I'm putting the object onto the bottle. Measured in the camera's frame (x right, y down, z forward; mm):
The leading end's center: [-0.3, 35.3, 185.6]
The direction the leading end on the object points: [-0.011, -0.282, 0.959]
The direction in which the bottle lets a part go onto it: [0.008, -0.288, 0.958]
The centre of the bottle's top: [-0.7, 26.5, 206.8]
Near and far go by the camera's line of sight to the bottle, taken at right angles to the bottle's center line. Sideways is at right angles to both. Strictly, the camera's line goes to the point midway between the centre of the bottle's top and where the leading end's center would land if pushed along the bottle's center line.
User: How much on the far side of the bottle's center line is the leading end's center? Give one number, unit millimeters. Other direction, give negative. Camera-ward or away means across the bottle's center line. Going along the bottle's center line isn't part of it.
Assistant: 2.3
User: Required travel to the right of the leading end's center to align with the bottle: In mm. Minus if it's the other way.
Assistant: -0.6
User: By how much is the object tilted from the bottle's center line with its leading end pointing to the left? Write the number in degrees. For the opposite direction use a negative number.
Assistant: 1
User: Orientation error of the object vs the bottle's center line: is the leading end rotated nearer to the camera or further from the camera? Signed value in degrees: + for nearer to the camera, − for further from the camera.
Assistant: 0
